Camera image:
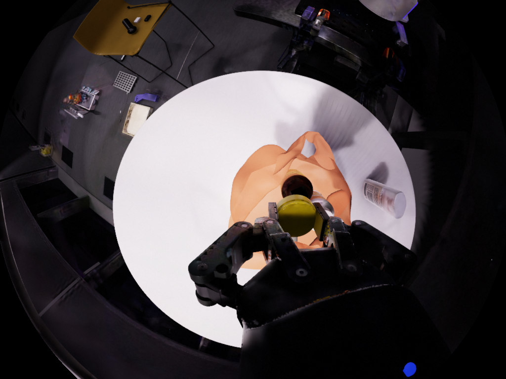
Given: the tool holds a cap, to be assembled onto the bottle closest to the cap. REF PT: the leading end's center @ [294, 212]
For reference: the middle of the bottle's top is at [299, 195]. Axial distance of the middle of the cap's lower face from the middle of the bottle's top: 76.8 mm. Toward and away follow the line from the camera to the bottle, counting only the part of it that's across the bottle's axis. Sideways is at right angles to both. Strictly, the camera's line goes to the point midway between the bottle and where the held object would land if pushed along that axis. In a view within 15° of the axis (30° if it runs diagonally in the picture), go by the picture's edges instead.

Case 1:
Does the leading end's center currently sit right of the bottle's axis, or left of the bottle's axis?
Left
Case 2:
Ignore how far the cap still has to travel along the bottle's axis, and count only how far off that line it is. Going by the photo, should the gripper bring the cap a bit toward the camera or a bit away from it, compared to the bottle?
A bit away from the camera, 10 mm.
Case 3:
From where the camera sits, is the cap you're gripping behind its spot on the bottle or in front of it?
In front
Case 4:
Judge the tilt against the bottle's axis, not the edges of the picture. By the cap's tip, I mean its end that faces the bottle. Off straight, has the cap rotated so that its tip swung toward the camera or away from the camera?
Toward the camera
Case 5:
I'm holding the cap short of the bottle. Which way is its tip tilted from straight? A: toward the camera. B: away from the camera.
A
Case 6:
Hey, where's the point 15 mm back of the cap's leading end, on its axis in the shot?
[296, 221]
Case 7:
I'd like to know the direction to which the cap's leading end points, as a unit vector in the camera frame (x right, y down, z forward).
[0.05, -0.43, 0.90]
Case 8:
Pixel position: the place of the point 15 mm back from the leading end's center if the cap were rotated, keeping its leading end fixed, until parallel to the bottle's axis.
[296, 218]
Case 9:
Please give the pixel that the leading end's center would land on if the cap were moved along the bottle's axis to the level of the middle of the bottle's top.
[287, 193]
